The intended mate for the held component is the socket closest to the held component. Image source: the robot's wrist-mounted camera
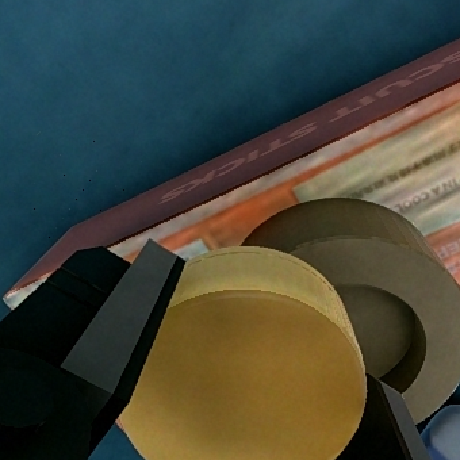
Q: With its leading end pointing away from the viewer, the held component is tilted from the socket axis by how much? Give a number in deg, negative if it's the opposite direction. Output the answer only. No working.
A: 6

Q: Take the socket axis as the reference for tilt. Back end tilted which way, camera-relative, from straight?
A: Toward the camera.

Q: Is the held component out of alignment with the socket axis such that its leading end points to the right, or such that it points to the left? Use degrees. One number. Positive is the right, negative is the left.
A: -2

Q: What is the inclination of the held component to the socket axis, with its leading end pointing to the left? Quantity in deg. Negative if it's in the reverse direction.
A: 2

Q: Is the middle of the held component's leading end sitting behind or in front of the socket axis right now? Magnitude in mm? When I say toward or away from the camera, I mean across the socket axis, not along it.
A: In front, 23.1 mm

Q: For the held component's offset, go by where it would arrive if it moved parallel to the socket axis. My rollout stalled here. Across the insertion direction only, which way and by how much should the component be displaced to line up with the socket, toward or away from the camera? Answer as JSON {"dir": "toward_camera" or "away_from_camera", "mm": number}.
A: {"dir": "away_from_camera", "mm": 23.1}

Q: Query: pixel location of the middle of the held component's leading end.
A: (246, 343)

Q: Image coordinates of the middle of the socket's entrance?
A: (344, 355)

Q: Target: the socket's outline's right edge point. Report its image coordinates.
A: (426, 347)

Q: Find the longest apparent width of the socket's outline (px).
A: 165 px

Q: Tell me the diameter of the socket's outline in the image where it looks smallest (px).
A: 131 px

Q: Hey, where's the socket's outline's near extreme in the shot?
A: (341, 284)

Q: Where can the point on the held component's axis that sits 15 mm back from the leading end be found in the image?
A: (243, 394)

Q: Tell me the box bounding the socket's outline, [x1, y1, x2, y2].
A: [262, 284, 426, 416]

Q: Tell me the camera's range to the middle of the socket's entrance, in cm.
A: 12.2 cm

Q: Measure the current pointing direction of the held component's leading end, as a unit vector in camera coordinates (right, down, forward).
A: [-0.06, -0.32, 0.95]

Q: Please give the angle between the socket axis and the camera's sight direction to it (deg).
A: 40°

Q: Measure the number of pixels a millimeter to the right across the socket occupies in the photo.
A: 3.9
